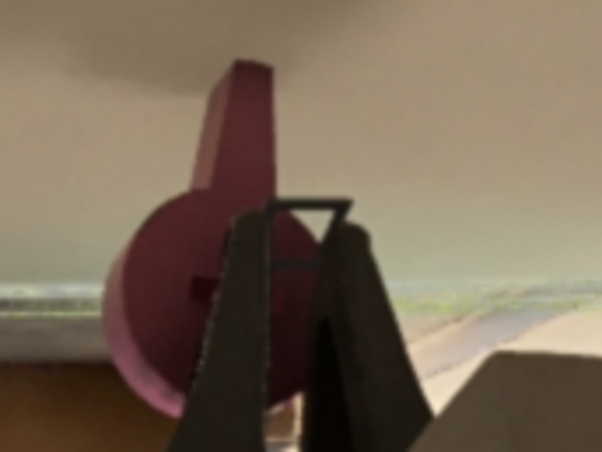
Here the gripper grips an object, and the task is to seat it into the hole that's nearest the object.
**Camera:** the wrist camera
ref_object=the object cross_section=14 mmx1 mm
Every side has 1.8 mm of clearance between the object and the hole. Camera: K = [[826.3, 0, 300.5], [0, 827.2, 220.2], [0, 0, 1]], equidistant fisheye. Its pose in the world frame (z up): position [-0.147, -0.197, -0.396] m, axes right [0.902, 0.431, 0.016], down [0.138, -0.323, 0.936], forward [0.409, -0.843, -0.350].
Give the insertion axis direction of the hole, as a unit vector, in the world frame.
[0.00, -1.00, 0.00]
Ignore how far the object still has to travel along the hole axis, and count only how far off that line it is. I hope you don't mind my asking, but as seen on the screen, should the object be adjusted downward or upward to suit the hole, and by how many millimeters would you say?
Downward, 3 mm
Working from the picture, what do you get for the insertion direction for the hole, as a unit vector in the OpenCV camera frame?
[-0.43, 0.32, 0.84]
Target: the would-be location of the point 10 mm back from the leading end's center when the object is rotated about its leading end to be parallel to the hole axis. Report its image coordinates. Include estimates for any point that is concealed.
(308, 249)
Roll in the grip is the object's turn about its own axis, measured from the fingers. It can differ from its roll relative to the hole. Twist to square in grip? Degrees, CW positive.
+10°
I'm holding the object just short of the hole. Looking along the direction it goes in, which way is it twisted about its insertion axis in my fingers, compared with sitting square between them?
Counterclockwise
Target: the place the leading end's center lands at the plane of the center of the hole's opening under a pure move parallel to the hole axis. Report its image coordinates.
(257, 283)
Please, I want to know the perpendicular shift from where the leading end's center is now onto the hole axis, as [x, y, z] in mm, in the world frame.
[-4.1, 0.0, 2.7]
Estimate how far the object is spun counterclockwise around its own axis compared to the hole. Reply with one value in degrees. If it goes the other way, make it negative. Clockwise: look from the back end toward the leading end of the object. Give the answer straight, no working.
8
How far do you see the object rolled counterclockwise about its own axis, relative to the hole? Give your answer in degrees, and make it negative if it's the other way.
8
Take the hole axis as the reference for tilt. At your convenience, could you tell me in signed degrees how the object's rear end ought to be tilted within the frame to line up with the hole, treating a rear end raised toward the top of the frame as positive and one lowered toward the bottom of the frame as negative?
-15°
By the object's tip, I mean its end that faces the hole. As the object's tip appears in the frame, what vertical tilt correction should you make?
Tip tilted up
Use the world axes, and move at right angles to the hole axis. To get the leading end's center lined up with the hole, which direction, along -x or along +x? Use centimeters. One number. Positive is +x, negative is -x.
-0.4
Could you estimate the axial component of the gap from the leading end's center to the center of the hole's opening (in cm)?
1.1
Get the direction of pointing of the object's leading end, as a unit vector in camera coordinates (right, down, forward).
[-0.23, 0.57, 0.79]
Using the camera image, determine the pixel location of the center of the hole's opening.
(236, 295)
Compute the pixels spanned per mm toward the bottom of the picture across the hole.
5.4
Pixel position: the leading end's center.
(283, 266)
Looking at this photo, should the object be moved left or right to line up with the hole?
It should be moved left.
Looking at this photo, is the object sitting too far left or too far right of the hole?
It's sitting too far right.
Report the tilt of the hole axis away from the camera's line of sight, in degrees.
26
